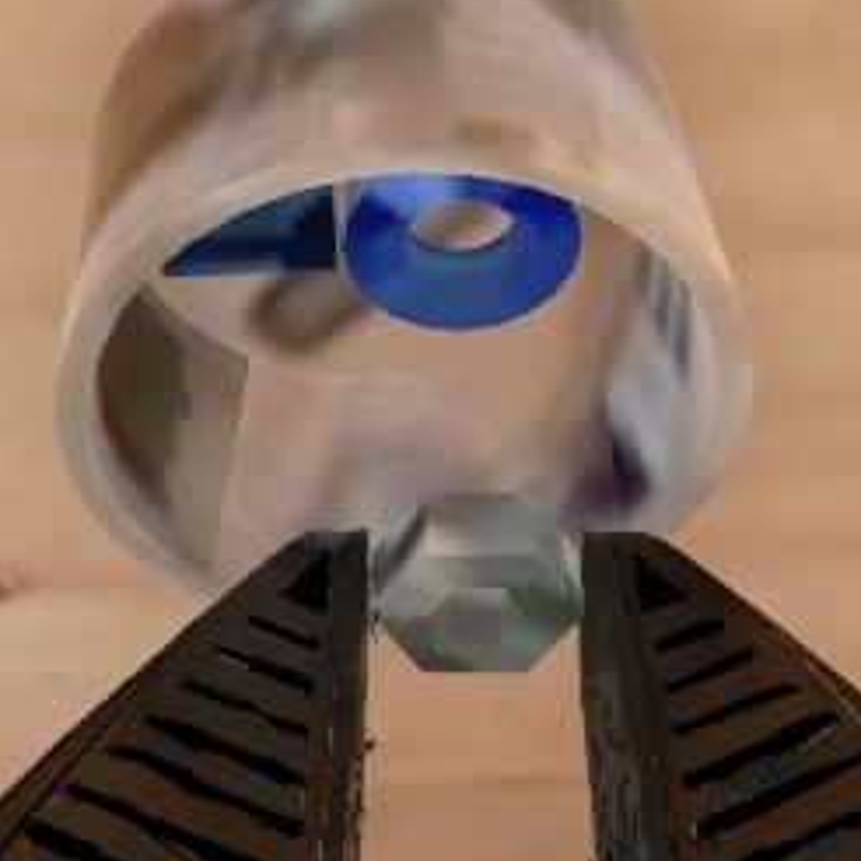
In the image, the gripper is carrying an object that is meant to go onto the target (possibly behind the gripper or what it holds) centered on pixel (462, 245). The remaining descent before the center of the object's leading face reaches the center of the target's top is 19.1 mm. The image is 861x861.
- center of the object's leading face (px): [475, 553]
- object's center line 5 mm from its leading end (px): [477, 616]
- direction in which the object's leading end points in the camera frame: [0.00, -0.66, 0.75]
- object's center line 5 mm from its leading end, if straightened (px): [479, 616]
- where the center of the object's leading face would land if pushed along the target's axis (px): [462, 342]

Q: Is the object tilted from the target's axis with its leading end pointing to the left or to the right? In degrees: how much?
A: right, 1 degree

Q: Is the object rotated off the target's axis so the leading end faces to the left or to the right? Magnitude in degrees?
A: right, 1 degree

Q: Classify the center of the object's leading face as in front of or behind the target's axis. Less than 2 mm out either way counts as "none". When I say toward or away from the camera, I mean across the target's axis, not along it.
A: behind

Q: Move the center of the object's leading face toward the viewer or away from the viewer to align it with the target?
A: toward
